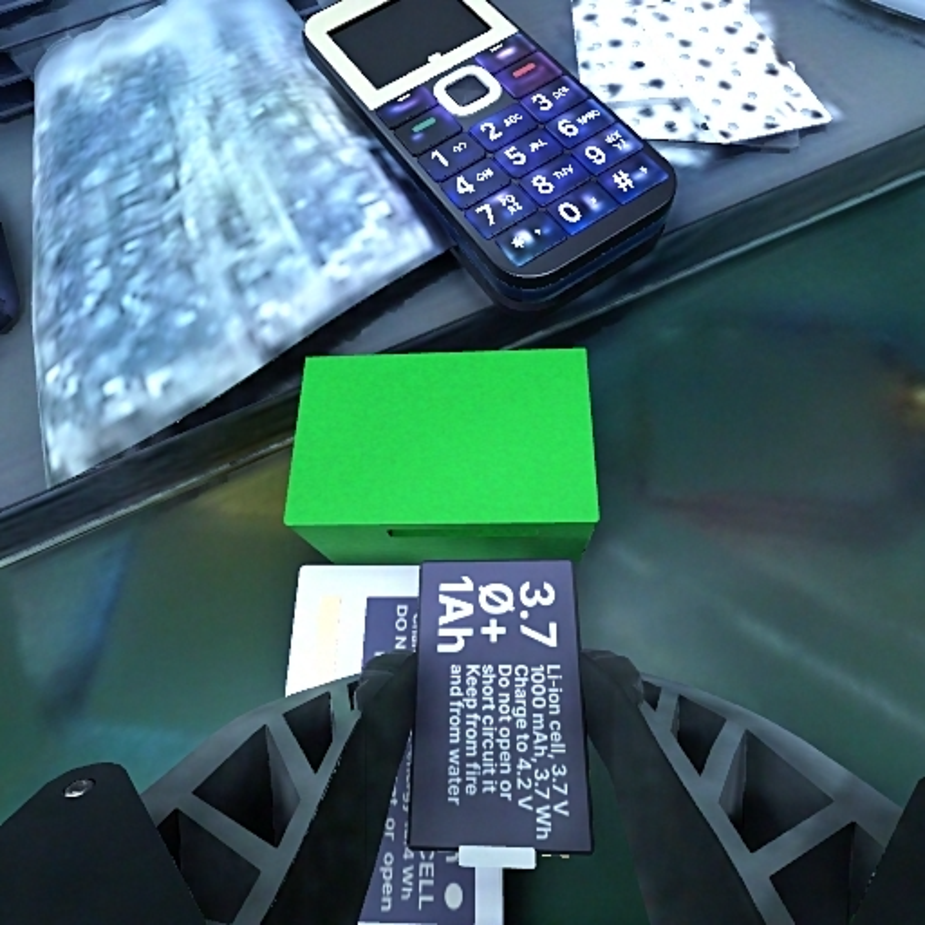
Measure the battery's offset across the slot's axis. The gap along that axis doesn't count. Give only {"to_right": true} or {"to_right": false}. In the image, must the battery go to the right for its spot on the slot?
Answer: {"to_right": false}
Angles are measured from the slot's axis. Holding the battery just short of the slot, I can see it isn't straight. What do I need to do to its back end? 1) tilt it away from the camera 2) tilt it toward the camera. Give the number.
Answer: 1
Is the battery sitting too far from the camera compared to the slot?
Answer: No
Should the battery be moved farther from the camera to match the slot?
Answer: Yes
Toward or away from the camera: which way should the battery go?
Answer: Away from the camera
